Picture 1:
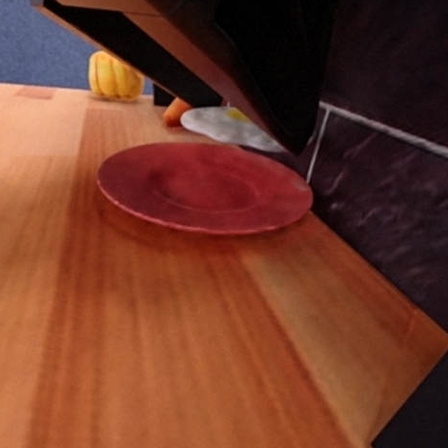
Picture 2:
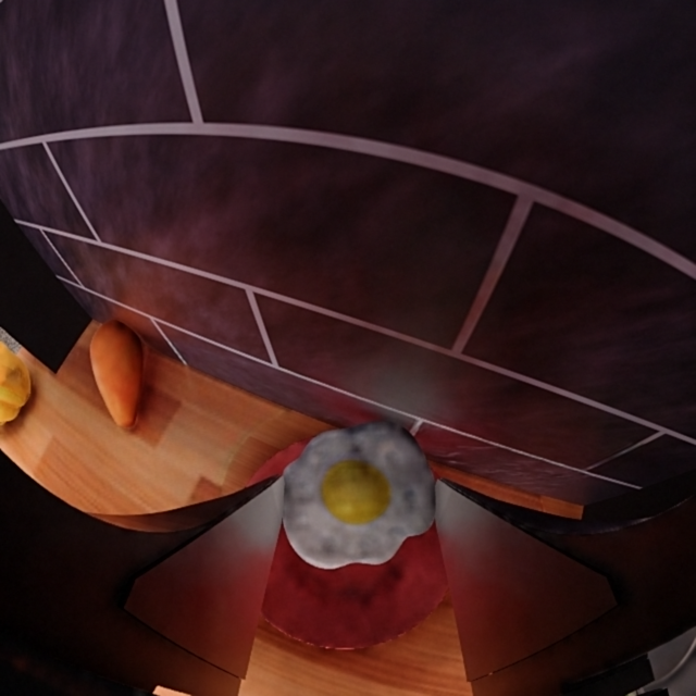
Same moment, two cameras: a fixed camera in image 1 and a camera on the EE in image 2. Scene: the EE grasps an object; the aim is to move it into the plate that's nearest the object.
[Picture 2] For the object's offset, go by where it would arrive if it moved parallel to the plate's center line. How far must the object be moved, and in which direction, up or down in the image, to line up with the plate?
18.1 mm down

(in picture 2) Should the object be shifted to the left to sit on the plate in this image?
Yes
